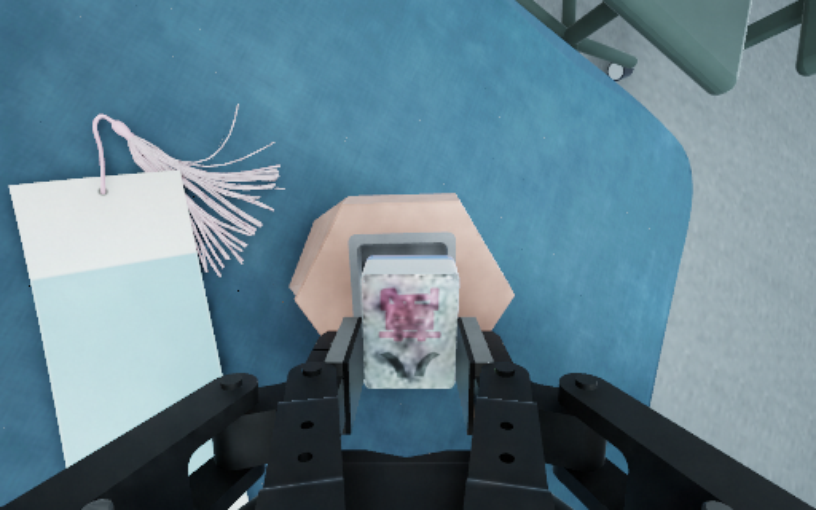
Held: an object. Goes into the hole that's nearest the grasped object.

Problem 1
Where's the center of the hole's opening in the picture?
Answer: (403, 297)
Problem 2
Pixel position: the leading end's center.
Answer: (410, 309)
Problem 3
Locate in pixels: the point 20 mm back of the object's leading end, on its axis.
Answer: (410, 332)
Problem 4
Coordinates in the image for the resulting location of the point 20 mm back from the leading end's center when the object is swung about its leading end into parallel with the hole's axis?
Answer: (409, 333)
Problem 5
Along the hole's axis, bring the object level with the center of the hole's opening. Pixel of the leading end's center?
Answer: (410, 288)
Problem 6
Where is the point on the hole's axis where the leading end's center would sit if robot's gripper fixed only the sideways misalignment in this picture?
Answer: (402, 319)
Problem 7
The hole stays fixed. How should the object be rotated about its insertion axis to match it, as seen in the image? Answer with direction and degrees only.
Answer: counterclockwise 2 degrees
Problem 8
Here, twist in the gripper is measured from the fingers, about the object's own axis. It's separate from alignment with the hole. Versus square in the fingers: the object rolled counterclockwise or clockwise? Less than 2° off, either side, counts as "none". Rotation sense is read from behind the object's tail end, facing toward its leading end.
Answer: none
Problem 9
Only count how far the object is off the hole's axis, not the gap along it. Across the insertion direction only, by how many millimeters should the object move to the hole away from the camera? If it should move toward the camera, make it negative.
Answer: +5 mm
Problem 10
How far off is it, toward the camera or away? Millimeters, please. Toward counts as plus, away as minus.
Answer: +5 mm
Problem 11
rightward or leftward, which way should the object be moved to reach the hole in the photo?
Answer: leftward
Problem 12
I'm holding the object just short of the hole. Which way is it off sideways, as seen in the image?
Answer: Right.
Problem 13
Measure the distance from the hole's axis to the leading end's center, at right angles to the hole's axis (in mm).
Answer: 5 mm
